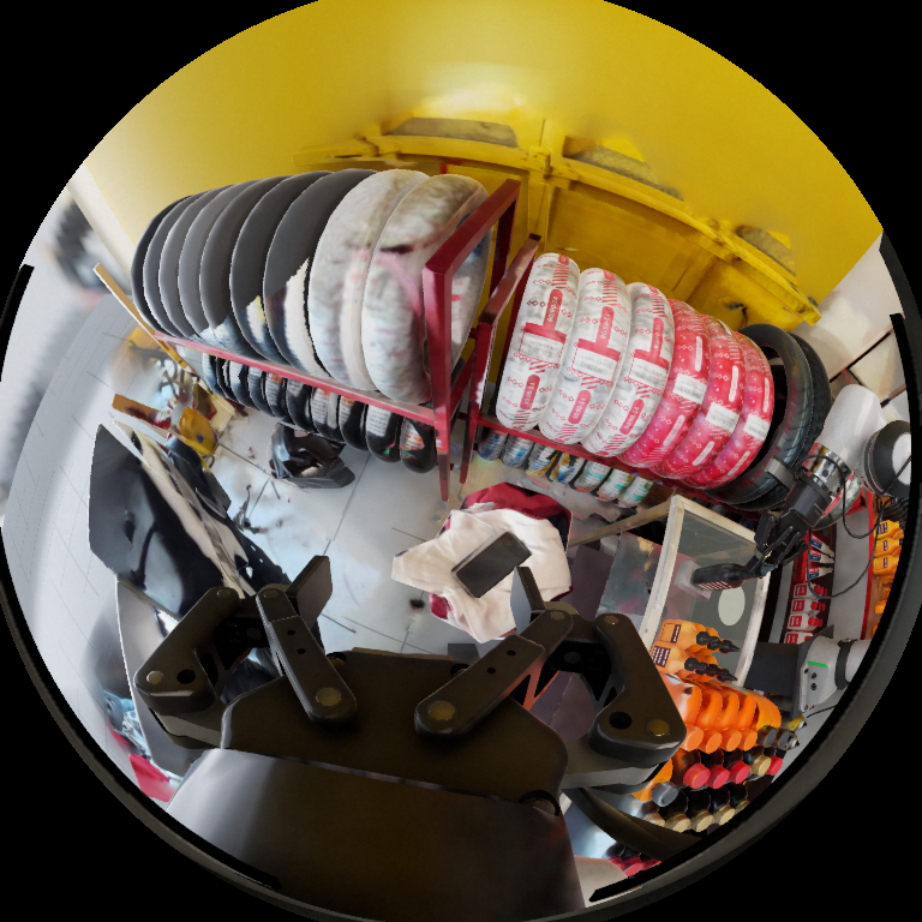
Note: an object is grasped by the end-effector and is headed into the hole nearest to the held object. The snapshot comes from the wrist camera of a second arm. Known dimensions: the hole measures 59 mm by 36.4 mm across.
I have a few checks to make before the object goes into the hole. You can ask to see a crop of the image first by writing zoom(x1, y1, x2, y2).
zoom(640, 520, 770, 650)
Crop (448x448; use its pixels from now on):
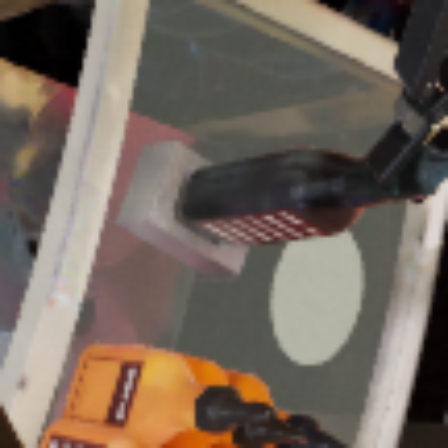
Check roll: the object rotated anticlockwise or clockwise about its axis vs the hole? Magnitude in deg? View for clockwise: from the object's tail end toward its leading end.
Anticlockwise, 2°
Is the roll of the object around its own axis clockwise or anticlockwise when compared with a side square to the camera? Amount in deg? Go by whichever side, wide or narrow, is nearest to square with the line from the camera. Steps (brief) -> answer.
Across its leading end, its midline runs from [206, 233] to [221, 183]
Square to the camera, that would run from [215, 235] to [212, 181]
So it's rolled about 27° clockwise
Answer: Clockwise, 27°
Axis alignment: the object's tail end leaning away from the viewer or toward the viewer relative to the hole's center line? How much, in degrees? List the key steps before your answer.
If it were straight, the object would be seen about 42° from end-on
It's seen about 43° from end-on
Its tail end leans 43 - 42 = 1° away from the viewer, so its leading end points toward the viewer
Answer: Away, 1°
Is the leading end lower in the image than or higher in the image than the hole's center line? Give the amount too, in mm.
Unclear from this view: somewhere between 4.0 mm higher and 7.0 mm lower. I'd look again from closer, or from another side.
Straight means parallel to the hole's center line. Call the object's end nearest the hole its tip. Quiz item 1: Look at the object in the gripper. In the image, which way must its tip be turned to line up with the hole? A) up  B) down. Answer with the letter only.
A
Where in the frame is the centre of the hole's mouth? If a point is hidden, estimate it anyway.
[210, 208]
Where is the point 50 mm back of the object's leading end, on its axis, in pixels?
[270, 199]
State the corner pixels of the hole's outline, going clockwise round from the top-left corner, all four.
[188, 161], [248, 199], [230, 254], [169, 217]
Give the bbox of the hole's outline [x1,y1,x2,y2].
[169, 161, 248, 254]
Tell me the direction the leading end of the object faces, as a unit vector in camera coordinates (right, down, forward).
[-0.05, 0.38, 0.92]
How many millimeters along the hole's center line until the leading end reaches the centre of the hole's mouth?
Unclear from this far: about 0 to 23 mm. A closer look would settle it.
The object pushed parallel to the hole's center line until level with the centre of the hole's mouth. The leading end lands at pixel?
[210, 208]
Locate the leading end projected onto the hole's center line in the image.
[213, 208]
